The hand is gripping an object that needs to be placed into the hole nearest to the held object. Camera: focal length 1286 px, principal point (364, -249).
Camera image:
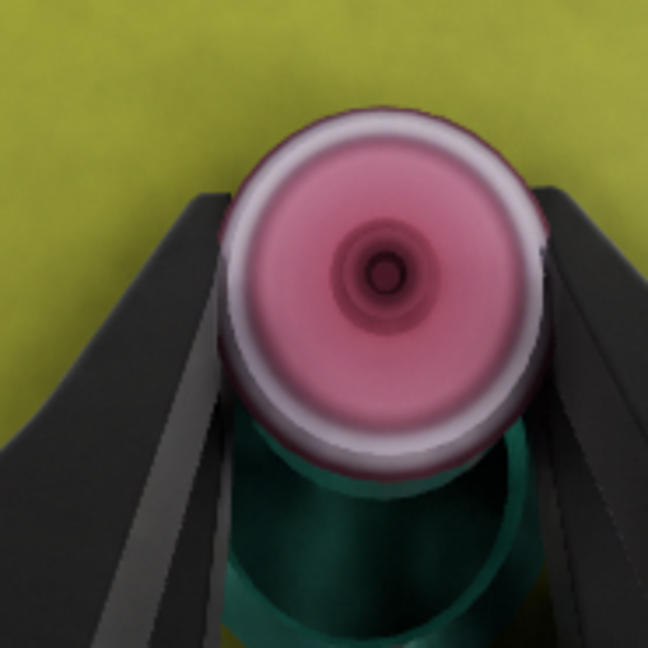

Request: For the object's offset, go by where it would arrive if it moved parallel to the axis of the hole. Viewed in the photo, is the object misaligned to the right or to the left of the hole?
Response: Right

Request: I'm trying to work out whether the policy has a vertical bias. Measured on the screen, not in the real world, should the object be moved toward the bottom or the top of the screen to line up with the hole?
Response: Bottom
